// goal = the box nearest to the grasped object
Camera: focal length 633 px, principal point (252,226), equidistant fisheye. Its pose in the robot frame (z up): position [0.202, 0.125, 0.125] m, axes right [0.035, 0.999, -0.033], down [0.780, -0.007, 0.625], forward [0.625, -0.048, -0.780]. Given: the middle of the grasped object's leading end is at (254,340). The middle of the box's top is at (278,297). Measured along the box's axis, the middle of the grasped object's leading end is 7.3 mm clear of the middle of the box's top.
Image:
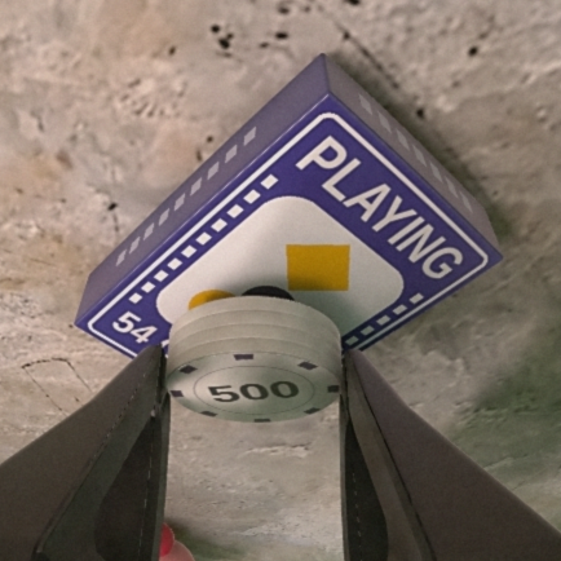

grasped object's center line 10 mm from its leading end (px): (254,378)
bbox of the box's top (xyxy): [71, 90, 506, 423]
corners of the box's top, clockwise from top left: (71,325), (330,90), (506,260), (245,423)
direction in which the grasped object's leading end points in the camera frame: [0.02, -0.78, 0.62]
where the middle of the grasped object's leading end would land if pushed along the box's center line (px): (255,318)
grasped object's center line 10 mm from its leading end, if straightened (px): (253,373)
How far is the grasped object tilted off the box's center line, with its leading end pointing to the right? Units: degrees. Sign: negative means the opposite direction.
-1
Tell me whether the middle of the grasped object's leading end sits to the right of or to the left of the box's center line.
left
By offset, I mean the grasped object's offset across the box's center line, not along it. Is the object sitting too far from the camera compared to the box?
Yes
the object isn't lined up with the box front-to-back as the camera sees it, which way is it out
back, away from the camera
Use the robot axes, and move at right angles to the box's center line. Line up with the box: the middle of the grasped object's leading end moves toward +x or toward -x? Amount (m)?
0.0071 m -x
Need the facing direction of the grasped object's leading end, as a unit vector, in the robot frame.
[-0.22, 0.00, -0.98]
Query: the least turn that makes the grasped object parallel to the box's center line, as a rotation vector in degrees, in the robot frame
[0, -13, 0]
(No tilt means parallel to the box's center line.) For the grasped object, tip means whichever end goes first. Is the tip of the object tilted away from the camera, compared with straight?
No
